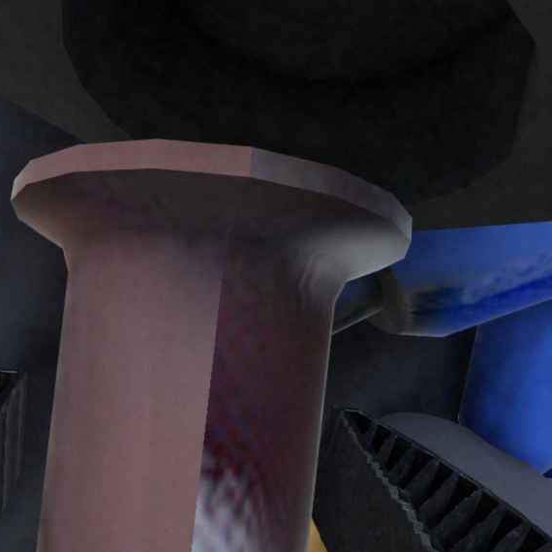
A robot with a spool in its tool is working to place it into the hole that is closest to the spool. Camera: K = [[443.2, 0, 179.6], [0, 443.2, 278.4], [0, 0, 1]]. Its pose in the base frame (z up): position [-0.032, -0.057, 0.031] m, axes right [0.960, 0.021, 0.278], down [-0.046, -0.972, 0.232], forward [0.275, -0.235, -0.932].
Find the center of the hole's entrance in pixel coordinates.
(268, 116)

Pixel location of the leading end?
(206, 226)

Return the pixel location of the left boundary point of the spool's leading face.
(26, 204)

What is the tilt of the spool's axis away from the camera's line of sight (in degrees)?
74°

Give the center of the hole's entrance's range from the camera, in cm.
8.8 cm

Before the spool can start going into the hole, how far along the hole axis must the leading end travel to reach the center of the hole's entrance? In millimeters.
19 mm

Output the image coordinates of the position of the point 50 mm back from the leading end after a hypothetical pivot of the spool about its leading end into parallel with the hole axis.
(129, 461)

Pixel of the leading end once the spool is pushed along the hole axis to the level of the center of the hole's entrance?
(231, 149)

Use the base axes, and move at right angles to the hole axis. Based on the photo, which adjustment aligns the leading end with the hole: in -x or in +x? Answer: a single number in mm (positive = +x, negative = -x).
0

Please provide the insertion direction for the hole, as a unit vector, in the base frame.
[0.39, 0.88, -0.28]

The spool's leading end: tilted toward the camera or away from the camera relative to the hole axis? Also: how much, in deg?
toward, 1°

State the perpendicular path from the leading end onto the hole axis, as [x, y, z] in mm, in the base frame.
[0.2, 5.1, 16.2]

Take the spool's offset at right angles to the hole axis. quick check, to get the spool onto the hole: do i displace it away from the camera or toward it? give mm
toward the camera, 16 mm

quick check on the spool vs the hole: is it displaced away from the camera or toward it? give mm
away from the camera, 16 mm

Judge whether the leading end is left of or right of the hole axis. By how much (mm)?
left, 5 mm

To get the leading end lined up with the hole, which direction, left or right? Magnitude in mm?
right, 5 mm

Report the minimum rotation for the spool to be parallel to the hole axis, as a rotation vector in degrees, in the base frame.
[2, -4, -10]

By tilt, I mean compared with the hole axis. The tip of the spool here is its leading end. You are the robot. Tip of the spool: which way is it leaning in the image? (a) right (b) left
b
